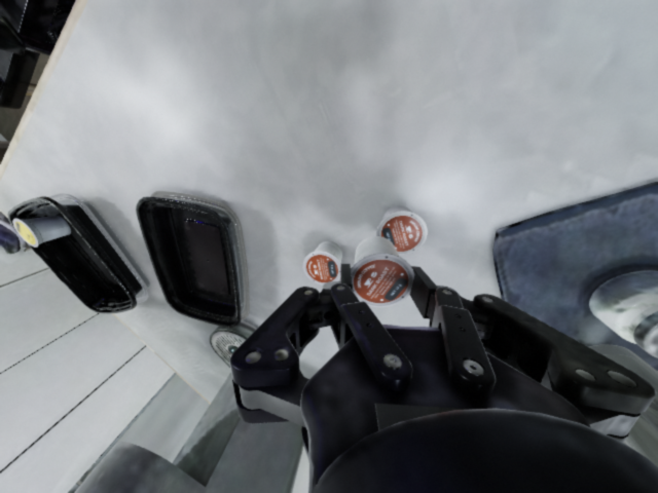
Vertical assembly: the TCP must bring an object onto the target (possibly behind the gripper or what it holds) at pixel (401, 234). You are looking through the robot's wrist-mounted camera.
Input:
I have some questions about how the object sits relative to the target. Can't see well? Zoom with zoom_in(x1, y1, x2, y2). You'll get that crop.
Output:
zoom_in(290, 140, 460, 310)
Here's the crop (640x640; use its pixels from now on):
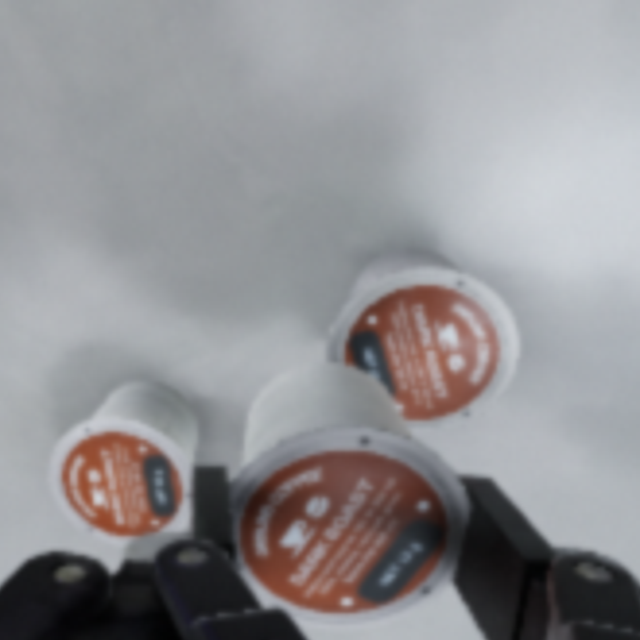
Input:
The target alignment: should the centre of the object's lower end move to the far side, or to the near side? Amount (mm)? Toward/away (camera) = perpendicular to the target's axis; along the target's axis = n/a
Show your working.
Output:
Leading end at (321, 427), target at (420, 356)
Gap along the axis ≈ 32.6 mm
Pushed straight on, it lands at (324, 374)
Its miss has a component of 9.1 px to the far side
Scale that way ≈ 3.24 px/mm
Offset = 9.1 / 3.24 = 2.8 mm
=> Near side, 2.8 mm
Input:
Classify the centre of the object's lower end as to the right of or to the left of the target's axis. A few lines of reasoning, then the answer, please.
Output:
Leading end at (321, 427), target at (420, 356)
Gap along the axis ≈ 32.6 mm
Pushed straight on, it lands at (324, 374)
Its miss has a component of 97.5 px left
Scale that way ≈ 3.7 px/mm
Offset = 97.5 / 3.7 = 26.4 mm
=> Left
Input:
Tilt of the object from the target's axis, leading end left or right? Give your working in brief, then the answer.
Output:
Leading end at (321, 427)
30 mm back along its center line: (334, 494)
If it were straight, that would be at (318, 491)
The difference has a component of 15.0 px right
At about 4.7 px/mm, that's 15.0 / 4.7 = 3.2 mm
Its rear end leans asin(3.2 / 30) = 6° that way, so its leading end points left
=> Left
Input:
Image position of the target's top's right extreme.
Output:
(506, 349)
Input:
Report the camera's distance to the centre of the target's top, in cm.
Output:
23.1 cm
